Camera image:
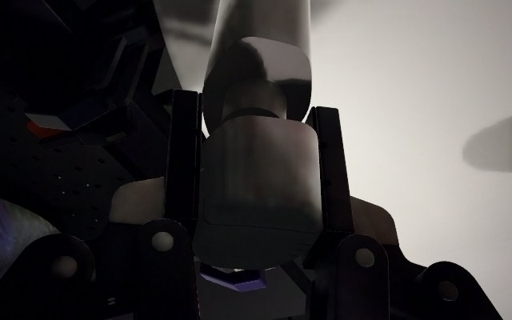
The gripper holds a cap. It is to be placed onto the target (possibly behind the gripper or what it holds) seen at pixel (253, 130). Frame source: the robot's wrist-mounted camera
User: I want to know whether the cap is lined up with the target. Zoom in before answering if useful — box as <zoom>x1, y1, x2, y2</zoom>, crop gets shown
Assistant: <zoom>110, 70, 320, 280</zoom>
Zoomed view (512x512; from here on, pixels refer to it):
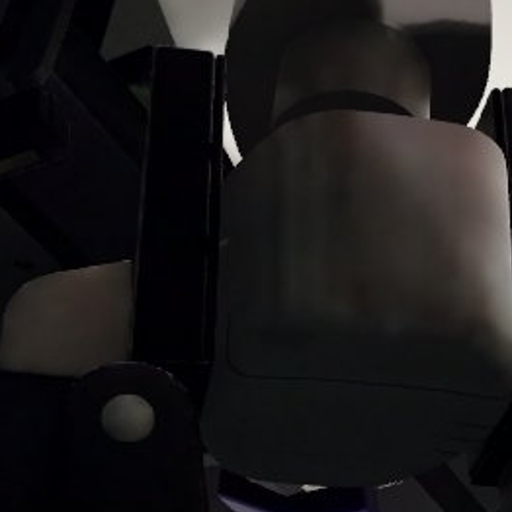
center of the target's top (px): [349, 147]
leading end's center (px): [350, 229]
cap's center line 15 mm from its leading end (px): [350, 362]
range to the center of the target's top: 15.0 cm
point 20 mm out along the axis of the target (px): [339, 290]
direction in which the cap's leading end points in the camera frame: [0.00, -0.88, 0.48]
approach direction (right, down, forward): [0.05, -0.77, 0.63]
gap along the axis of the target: 14.1 mm
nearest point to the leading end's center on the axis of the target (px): [342, 245]
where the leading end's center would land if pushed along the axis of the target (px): [357, 130]
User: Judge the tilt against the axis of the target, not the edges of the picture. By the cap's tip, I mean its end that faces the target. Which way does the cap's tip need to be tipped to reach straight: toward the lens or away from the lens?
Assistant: Away from the lens, by 10°.
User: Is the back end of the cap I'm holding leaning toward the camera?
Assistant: No.
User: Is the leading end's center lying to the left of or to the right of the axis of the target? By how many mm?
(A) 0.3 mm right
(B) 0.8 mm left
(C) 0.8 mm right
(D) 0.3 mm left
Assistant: C
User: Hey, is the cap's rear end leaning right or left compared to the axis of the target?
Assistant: right
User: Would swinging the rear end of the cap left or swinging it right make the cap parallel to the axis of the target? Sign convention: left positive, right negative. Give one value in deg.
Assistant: 3
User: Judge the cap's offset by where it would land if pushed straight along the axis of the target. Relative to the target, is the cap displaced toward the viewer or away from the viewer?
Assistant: Toward the viewer
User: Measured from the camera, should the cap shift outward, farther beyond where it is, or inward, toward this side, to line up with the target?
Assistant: Outward
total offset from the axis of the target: 2.9 mm
